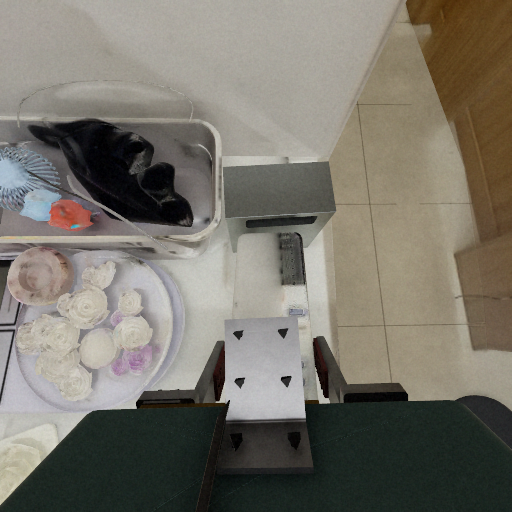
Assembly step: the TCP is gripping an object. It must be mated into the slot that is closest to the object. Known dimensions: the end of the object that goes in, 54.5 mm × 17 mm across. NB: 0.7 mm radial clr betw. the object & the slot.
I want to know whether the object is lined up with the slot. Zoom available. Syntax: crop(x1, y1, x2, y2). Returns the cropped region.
crop(170, 170, 330, 330)
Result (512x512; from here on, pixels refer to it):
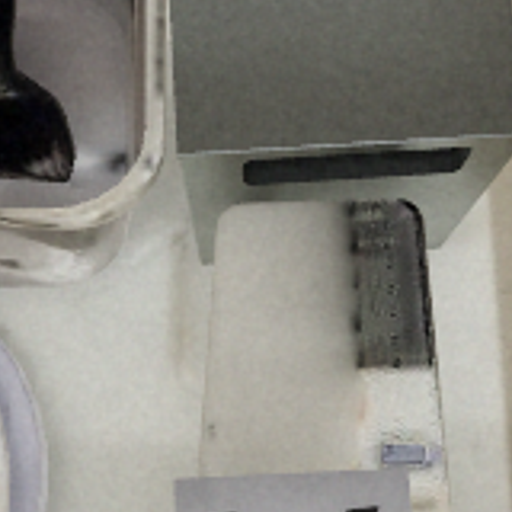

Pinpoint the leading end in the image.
[319, 214]

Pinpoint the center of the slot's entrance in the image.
[355, 166]

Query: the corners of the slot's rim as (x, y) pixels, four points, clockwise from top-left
[242, 160], [475, 146], [458, 172], [242, 186]

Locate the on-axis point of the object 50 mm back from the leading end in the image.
[321, 384]

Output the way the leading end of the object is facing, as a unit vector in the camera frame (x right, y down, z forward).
[0.01, -0.85, 0.53]

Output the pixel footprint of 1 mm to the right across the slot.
4.1

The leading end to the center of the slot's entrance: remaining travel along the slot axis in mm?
5.2 mm

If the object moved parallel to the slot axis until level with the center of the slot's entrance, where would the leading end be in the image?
[317, 196]

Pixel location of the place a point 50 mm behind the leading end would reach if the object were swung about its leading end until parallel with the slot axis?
[336, 400]

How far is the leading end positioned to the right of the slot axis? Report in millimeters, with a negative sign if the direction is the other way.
-10.3

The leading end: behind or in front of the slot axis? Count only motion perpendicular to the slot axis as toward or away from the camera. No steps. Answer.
behind

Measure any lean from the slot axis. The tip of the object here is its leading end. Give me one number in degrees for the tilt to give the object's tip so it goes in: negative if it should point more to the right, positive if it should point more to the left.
+3°

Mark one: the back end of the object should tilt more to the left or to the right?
right

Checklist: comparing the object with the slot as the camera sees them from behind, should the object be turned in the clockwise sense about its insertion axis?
Yes

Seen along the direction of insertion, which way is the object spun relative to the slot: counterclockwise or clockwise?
It's spun counterclockwise.

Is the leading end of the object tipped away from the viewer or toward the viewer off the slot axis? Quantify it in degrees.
away, 19°

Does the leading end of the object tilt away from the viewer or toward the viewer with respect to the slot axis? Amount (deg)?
away, 19°
